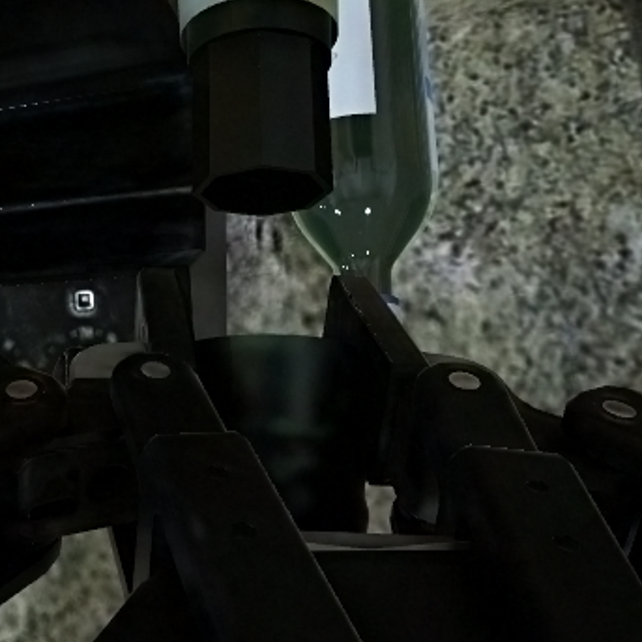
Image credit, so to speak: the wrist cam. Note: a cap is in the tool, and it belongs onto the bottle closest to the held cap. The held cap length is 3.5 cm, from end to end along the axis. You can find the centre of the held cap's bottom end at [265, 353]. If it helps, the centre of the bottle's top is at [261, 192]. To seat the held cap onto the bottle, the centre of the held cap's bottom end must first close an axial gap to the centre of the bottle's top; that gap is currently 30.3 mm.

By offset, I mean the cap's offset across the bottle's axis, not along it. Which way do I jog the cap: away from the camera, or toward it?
away
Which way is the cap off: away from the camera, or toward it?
toward
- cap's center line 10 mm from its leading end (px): [266, 412]
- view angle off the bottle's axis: 68°
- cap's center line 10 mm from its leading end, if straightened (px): [266, 412]
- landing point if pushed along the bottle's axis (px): [261, 189]
